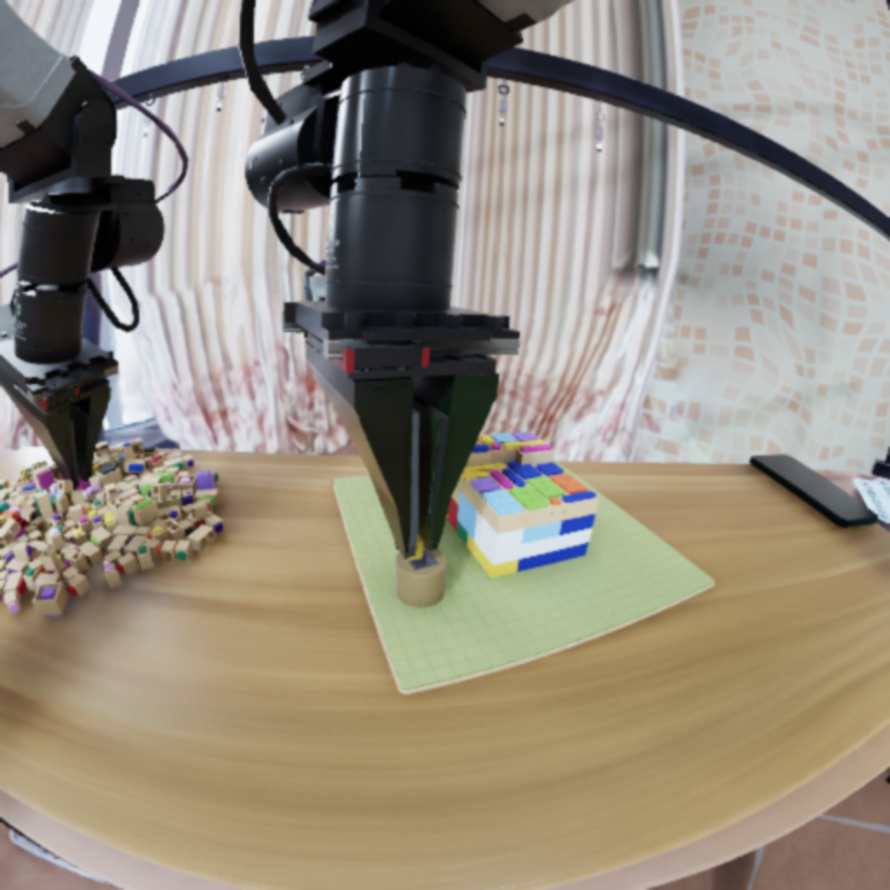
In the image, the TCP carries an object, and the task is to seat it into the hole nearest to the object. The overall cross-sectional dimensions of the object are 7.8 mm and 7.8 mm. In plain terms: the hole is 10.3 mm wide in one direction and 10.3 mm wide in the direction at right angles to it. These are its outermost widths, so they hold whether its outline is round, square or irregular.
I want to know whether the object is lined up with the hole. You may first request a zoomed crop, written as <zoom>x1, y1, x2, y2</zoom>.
<zoom>350, 490, 530, 670</zoom>
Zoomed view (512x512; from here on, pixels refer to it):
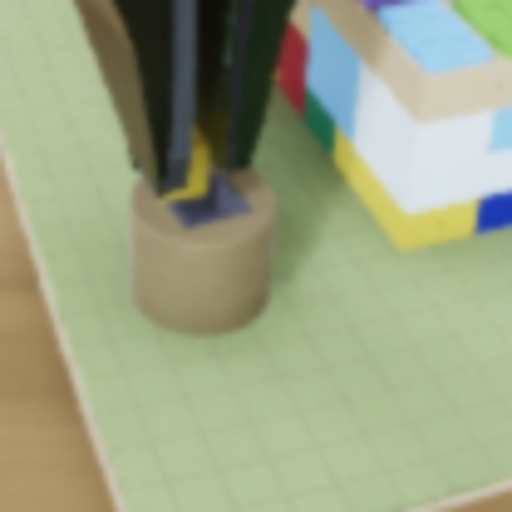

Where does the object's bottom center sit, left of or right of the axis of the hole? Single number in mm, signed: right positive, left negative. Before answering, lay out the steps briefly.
Bottom at (177,184), hole at (203,198)
Gap along the axis ≈ 6.1 mm
Pushed straight in, it lands at (176,214)
Its miss has a component of 26.9 px left
Scale that way ≈ 5.97 px/mm
Offset = 26.9 / 5.97 = 4.5 mm
Final answer: -4.5

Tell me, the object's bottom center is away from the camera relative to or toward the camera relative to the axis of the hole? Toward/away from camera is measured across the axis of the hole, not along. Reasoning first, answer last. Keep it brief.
Bottom at (177,184), hole at (203,198)
Gap along the axis ≈ 6.1 mm
Pushed straight in, it lands at (176,214)
Its miss has a component of 16.3 px toward the camera
Scale that way ≈ 3.61 px/mm
Offset = 16.3 / 3.61 = 4.5 mm
Final answer: Toward
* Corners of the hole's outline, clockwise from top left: (163,188), (217,175), (245,208), (189,223)
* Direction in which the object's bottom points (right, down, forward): [-0.06, 0.93, 0.35]
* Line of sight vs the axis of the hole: 53°
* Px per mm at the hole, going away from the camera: 3.5
